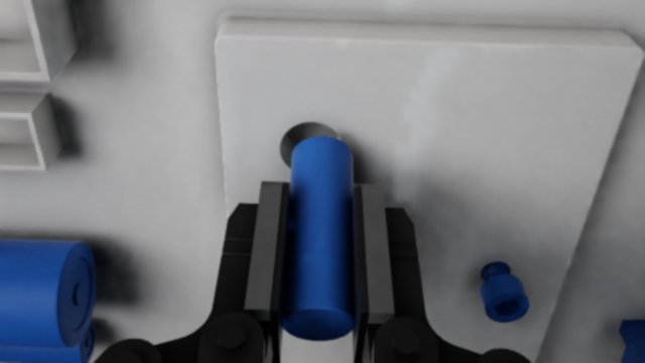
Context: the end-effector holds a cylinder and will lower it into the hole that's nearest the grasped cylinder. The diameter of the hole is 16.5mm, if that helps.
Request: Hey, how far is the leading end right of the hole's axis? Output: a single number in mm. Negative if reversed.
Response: 3.0
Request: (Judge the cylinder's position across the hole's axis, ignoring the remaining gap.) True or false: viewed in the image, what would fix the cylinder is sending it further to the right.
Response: False
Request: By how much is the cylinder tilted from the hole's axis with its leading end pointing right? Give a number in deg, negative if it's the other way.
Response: 1
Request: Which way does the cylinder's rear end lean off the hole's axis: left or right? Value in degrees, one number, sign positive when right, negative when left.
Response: -1
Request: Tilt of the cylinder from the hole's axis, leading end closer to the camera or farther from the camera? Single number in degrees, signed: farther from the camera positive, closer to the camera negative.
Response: -15
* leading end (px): (322, 155)
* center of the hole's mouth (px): (311, 149)
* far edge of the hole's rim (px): (311, 175)
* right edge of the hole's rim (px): (342, 150)
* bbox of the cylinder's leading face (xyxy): [292, 134, 352, 175]
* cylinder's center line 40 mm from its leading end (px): (318, 288)
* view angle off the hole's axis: 32°
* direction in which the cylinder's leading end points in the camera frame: [0.02, -0.77, 0.63]
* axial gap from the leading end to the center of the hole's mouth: 3.0 mm
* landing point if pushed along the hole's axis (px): (322, 149)
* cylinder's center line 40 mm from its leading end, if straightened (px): (322, 257)
